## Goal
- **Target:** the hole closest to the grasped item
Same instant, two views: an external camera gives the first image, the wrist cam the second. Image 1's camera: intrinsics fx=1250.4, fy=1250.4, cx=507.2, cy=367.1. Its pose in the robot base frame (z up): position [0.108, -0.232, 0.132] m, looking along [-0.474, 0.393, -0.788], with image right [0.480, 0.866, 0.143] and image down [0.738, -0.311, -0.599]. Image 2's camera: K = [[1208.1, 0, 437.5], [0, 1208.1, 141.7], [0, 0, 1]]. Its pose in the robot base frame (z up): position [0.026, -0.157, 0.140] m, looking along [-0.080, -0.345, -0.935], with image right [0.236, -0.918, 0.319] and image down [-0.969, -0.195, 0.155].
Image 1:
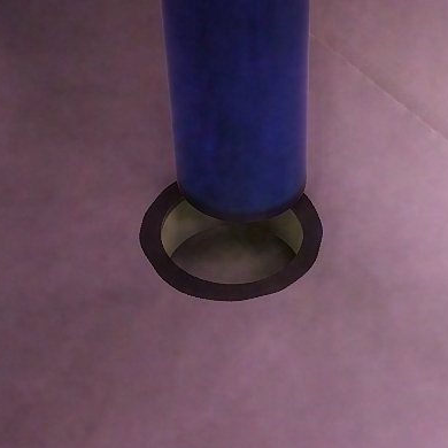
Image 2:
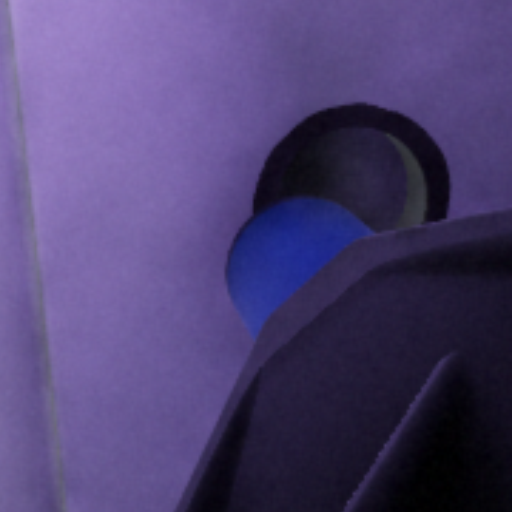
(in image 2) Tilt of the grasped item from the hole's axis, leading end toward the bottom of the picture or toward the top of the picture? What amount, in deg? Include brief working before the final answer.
Leading end at [299, 267]
10 mm back along its center line: [321, 293]
If it were straight, that would be at [321, 292]
The difference has a component of 0.2 px toward the bottom of the picture
At about 9.67 px/mm, that's 0.2 / 9.67 = 0.0 mm
Its back end leans asin(0.0 / 10) = 0° that way
Answer: 0 degrees

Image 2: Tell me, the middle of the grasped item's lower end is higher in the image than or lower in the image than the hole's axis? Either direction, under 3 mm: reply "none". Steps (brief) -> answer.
Leading end at [299, 267], hole at [353, 204]
Gap along the axis ≈ 0.2 mm
Pushed straight in, it lands at [299, 267]
Its miss has a component of 58.0 px toward the bottom of the picture
Scale that way ≈ 9.0 px/mm
Offset = 58.0 / 9.0 = 6.4 mm
Answer: lower

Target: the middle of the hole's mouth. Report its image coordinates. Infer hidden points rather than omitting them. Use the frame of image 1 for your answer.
[232, 231]

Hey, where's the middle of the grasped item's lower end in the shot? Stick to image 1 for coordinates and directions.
[242, 179]

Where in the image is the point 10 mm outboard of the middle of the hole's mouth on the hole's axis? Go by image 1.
[230, 172]

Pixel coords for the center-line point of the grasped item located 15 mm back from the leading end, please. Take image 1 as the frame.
[238, 87]

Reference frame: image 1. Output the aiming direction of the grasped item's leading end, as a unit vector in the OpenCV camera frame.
[-0.14, 0.60, 0.79]

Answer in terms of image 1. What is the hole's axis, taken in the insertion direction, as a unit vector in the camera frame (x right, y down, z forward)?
[-0.14, 0.60, 0.79]

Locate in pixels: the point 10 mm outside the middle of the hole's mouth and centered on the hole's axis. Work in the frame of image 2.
[379, 225]

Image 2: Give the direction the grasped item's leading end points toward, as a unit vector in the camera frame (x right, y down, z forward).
[-0.32, -0.16, 0.93]

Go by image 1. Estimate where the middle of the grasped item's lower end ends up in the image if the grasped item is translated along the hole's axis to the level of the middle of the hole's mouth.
[242, 180]
